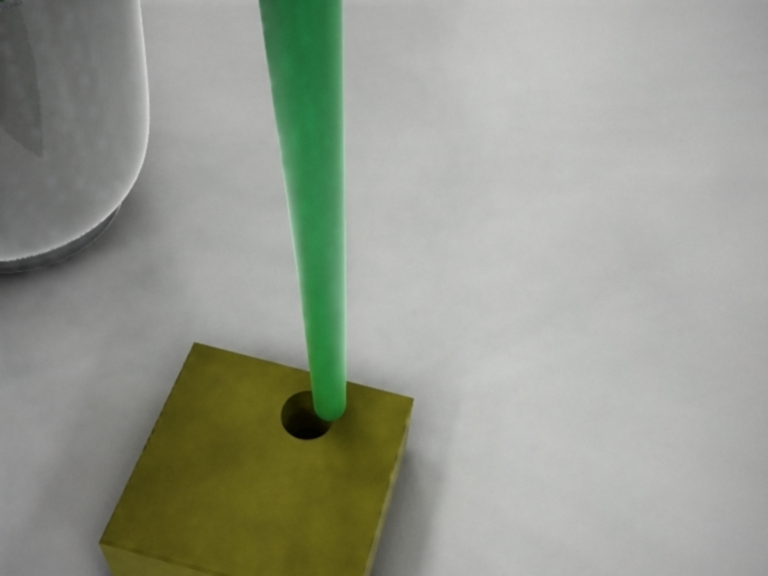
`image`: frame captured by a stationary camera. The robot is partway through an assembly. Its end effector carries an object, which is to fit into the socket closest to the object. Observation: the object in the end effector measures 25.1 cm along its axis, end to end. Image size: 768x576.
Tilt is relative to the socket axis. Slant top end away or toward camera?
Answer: away

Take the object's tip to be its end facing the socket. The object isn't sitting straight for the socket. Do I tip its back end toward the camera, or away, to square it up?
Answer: Away

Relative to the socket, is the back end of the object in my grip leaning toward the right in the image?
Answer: No

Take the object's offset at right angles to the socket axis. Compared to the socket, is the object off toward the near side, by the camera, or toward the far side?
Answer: Toward the far side, 1 mm.

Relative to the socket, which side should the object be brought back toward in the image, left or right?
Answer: Left

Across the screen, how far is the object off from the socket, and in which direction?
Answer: 5 mm to the right

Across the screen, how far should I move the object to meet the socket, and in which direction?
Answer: 5 mm to the left
